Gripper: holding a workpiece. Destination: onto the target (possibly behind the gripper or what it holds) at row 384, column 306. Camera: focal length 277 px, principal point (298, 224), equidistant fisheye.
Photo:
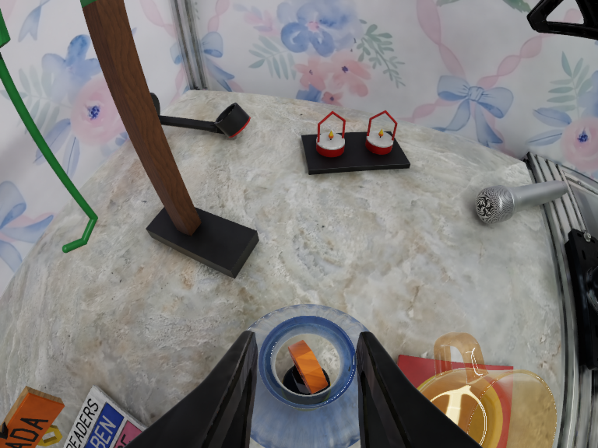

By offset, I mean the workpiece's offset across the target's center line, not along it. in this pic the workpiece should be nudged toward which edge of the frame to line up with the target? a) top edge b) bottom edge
b
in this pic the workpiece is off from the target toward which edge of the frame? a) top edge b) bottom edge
a
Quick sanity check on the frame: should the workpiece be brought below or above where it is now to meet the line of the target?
Below
